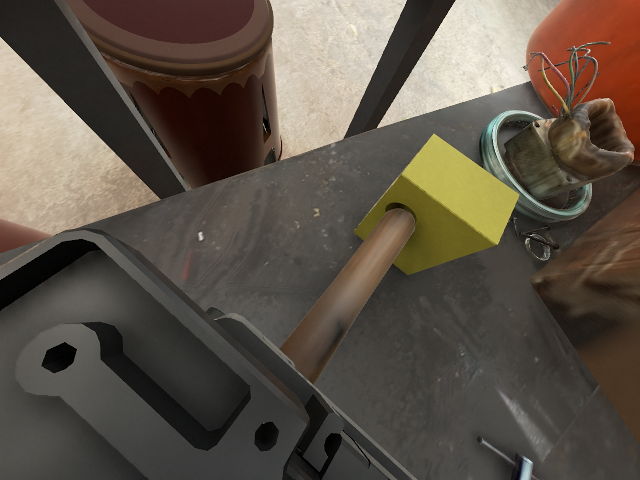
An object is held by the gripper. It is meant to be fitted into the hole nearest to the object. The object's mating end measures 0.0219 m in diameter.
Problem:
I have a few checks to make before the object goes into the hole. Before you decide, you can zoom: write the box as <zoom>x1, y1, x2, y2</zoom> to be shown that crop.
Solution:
<zoom>350, 180, 480, 310</zoom>
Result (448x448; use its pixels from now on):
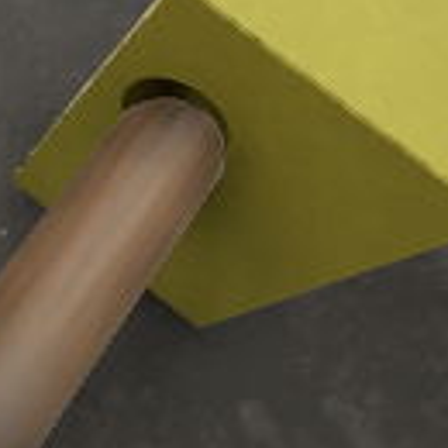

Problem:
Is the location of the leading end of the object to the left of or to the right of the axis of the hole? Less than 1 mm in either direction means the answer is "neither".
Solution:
Right

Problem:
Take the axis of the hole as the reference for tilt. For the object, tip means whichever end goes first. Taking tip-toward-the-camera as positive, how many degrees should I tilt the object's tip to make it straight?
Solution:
5 degrees

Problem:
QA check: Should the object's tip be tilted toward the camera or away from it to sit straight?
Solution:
The tip should be tilted 5° toward the camera.

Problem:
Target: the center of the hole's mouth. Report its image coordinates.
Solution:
(173, 121)

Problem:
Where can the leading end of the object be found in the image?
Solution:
(180, 131)

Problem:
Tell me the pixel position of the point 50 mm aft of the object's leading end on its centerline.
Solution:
(48, 312)

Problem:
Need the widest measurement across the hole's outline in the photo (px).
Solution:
117 px

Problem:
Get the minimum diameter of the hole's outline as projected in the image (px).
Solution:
73 px

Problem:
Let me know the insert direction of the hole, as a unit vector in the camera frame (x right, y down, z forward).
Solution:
[0.61, -0.71, 0.36]

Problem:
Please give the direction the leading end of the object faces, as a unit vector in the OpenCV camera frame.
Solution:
[0.61, -0.66, 0.44]

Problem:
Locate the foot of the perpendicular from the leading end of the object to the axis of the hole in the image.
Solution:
(170, 125)

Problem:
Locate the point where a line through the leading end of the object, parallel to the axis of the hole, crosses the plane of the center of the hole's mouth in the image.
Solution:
(182, 127)

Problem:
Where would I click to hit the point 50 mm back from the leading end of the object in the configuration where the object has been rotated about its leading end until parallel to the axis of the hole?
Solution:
(45, 322)

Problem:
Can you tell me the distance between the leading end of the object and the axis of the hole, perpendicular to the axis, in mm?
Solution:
2 mm
